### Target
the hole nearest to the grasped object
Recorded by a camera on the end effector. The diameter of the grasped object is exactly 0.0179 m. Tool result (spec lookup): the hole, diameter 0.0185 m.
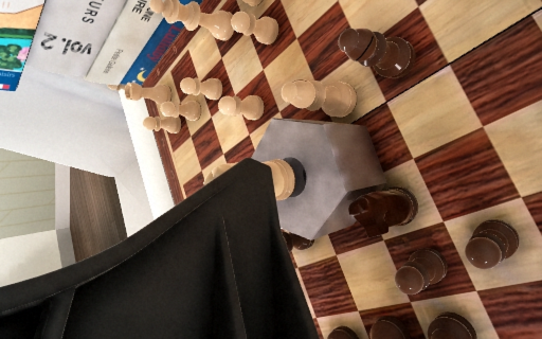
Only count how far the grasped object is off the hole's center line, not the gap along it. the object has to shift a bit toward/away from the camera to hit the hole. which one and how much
away, 1.8 mm
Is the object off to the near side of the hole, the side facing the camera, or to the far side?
near
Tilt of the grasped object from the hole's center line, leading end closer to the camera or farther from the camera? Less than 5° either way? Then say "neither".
neither
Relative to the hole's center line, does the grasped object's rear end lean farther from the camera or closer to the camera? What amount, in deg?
Farther, 1°
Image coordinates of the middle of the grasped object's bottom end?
(280, 179)
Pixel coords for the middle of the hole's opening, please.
(290, 177)
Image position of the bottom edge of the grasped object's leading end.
(282, 199)
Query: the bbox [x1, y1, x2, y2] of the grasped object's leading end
[265, 159, 295, 199]
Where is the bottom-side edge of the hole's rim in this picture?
(292, 197)
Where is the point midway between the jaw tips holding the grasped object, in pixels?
(244, 170)
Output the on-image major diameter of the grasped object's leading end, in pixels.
41 px
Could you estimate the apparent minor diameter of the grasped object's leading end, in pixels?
30 px
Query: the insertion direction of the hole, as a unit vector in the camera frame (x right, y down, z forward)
[0.68, -0.07, 0.73]
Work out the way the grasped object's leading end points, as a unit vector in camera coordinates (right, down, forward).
[0.69, -0.06, 0.72]
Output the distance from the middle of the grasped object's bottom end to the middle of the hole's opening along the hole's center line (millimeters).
9.2 mm
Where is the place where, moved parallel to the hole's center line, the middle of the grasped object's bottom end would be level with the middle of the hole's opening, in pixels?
(293, 177)
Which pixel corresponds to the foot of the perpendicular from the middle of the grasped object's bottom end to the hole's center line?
(276, 178)
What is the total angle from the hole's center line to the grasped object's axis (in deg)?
1°
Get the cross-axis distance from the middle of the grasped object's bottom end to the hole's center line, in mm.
1.8 mm
